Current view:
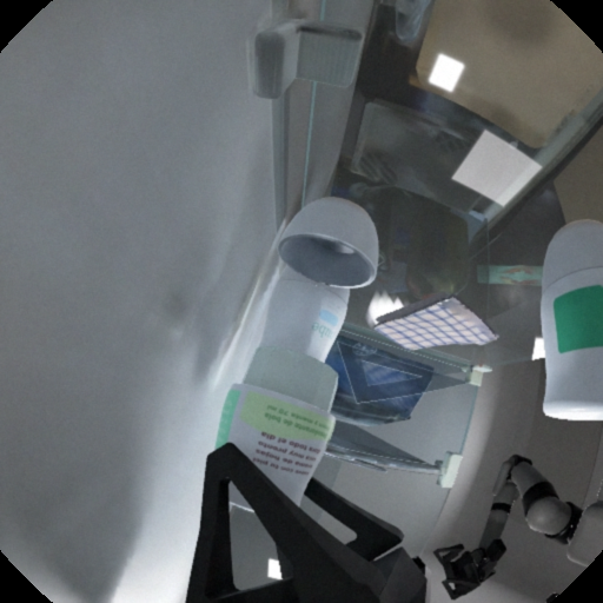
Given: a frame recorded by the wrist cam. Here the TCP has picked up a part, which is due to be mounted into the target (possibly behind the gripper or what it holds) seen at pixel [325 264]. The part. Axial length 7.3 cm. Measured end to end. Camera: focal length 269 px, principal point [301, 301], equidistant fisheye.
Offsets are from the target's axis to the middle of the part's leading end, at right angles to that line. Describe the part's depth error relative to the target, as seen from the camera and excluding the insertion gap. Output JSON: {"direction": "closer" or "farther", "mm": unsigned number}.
{"direction": "farther", "mm": 15.8}
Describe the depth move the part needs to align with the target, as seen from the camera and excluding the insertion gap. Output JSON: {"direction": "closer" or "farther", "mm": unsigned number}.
{"direction": "closer", "mm": 15.8}
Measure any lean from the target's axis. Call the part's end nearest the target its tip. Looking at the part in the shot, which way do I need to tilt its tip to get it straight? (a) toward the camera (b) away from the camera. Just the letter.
a
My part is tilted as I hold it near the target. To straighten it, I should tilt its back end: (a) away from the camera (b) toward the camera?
a
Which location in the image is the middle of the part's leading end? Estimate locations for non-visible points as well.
[296, 366]
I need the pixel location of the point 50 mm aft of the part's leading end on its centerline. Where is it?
[264, 458]
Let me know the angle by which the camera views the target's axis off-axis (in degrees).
63 degrees
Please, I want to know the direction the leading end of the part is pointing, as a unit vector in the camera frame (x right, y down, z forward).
[0.30, -0.82, 0.50]
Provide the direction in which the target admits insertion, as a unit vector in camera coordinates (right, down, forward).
[0.31, -0.90, 0.30]
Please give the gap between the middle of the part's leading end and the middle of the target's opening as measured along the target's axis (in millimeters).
52.6 mm
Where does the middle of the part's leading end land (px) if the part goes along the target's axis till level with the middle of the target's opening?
[325, 277]
